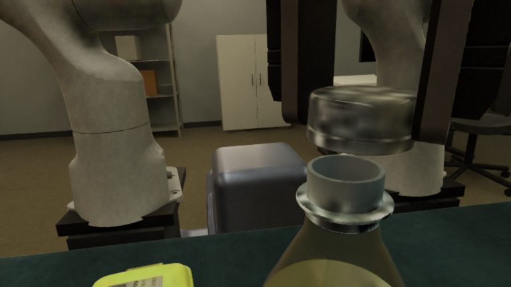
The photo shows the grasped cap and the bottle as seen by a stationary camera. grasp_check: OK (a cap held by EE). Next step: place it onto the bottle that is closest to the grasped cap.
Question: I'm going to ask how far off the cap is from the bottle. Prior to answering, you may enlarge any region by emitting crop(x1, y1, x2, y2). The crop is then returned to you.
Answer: crop(220, 47, 460, 287)
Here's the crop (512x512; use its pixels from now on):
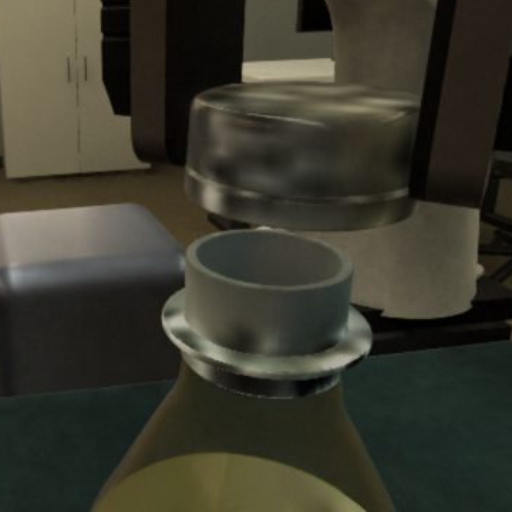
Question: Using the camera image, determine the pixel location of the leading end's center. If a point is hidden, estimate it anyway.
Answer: [295, 192]
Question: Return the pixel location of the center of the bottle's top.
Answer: [267, 254]
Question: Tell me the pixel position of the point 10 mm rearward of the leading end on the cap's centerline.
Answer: [302, 114]
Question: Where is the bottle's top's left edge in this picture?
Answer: [186, 247]
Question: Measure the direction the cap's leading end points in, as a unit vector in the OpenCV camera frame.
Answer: [0.03, 0.94, 0.33]
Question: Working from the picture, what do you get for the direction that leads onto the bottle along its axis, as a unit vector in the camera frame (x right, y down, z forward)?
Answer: [0.03, 0.96, 0.29]
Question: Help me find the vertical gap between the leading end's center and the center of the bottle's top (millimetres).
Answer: 14.0 mm
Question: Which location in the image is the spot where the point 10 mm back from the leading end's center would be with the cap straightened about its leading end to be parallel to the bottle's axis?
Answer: [301, 114]
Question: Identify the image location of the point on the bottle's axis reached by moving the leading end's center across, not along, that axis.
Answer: [272, 167]
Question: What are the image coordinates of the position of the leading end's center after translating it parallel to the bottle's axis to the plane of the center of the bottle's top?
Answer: [287, 292]
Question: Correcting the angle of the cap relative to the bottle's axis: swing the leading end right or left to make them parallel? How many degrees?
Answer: Right, 1 degree
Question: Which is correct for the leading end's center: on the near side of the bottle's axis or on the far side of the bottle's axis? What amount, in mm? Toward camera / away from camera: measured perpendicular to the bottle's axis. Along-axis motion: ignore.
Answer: Near side, 13.2 mm
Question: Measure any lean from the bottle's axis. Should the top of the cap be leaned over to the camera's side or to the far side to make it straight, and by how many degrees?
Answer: To the far side, 2 degrees.
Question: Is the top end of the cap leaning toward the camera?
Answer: Yes
